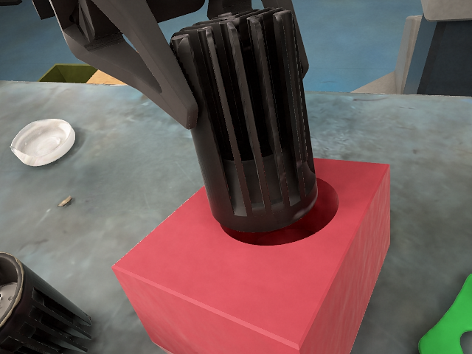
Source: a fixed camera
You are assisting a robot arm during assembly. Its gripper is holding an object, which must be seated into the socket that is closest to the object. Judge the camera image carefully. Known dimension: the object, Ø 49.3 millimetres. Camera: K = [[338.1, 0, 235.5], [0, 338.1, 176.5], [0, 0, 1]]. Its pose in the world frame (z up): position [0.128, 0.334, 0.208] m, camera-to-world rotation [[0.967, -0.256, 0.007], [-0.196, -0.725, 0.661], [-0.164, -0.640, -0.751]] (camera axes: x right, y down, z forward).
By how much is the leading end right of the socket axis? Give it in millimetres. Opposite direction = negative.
-5.3
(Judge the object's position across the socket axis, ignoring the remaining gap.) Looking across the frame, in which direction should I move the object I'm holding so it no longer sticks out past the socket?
To the right.
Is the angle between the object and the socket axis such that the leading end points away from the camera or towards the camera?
Away
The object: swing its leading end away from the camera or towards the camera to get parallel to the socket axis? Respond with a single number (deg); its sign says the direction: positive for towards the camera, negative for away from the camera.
3
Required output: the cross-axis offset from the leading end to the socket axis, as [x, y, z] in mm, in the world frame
[4.6, -6.5, 2.4]
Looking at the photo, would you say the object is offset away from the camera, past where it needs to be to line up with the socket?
Yes
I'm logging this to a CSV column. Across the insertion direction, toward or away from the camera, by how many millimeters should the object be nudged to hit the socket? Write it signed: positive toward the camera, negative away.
6.4
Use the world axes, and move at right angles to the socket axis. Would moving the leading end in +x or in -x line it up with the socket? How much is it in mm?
4.6 mm +x
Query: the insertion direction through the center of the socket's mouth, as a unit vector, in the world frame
[0.00, -0.34, -0.94]
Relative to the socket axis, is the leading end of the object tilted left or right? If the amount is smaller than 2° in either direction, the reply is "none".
none
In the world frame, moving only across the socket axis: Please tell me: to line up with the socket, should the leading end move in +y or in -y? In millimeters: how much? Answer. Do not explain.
6.5 mm -y
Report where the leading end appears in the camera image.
(262, 195)
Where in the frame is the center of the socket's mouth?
(276, 204)
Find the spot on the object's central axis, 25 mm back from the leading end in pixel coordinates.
(253, 148)
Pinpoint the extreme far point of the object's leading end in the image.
(257, 168)
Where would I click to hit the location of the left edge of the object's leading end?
(210, 205)
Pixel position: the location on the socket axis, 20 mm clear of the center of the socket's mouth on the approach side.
(268, 165)
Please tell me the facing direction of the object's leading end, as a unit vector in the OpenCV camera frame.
[0.20, 0.83, 0.53]
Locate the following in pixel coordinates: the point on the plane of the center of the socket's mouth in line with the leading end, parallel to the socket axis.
(263, 199)
